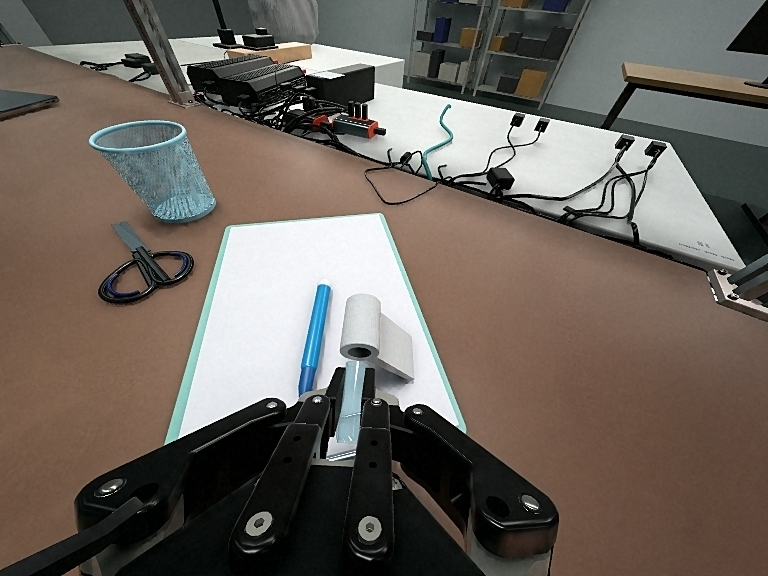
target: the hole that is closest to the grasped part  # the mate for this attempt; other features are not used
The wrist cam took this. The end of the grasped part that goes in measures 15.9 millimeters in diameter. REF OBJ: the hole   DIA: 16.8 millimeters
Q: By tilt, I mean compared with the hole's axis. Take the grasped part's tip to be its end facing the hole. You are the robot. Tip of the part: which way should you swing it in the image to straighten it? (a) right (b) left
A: b
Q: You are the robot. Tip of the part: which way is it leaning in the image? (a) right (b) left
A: a
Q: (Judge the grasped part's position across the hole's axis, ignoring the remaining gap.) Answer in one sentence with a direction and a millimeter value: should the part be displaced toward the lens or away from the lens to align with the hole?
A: It should be displaced 3 mm away from the lens.
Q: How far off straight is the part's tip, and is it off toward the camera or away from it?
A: 8°, toward the camera
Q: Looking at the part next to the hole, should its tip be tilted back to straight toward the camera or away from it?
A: Its tip should be tilted back away from the camera.
